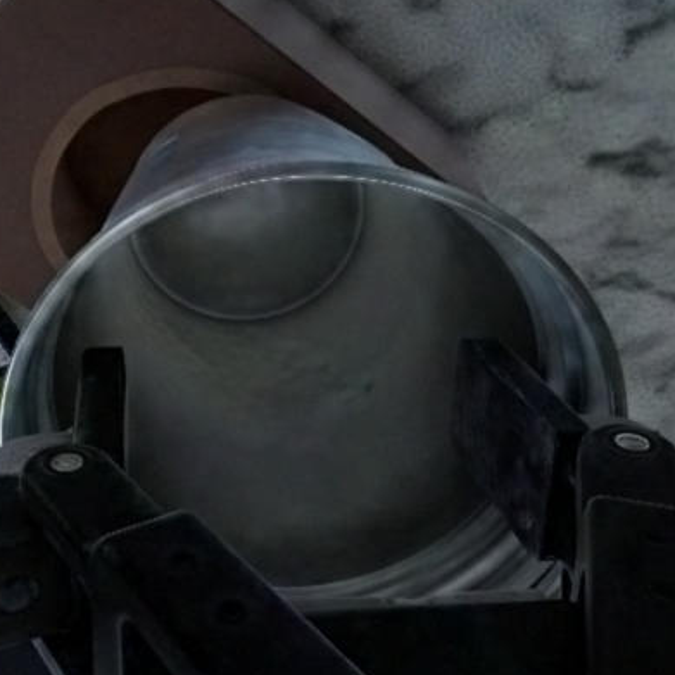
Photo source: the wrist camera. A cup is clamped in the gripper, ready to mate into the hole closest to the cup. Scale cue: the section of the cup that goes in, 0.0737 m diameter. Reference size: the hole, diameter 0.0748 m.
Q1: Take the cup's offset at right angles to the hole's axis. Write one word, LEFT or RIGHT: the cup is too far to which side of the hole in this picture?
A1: RIGHT

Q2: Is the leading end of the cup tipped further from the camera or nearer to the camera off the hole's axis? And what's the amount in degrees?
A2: 11 degrees further

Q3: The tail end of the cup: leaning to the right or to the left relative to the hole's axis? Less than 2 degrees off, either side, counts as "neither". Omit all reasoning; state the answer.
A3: neither

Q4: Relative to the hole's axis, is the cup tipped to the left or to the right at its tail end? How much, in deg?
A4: 1 degree right

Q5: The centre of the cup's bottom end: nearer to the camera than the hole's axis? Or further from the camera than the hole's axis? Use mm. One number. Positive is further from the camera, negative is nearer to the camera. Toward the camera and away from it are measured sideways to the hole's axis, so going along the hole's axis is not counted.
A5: -3

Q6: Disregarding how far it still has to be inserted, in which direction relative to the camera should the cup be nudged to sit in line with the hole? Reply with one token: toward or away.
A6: away

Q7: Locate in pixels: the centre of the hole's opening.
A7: [182, 209]

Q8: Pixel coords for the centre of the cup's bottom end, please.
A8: [247, 208]

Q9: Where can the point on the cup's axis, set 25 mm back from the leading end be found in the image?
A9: [255, 240]

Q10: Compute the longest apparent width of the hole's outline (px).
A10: 264

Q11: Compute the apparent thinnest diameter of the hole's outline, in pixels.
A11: 227

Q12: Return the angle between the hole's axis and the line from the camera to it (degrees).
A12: 30

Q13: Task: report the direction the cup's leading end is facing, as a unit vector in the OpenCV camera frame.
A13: [-0.02, -0.39, 0.92]

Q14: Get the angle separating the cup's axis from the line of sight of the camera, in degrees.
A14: 20

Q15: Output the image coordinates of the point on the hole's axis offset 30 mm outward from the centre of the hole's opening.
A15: [184, 268]

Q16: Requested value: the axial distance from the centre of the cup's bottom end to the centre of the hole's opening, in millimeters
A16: 7

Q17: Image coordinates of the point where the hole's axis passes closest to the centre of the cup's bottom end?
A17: [183, 222]

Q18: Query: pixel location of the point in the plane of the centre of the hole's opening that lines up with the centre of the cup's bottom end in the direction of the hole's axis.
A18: [245, 195]

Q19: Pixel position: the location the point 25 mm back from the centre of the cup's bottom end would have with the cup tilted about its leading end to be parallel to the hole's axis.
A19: [254, 257]

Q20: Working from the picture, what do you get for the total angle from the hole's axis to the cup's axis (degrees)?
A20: 11
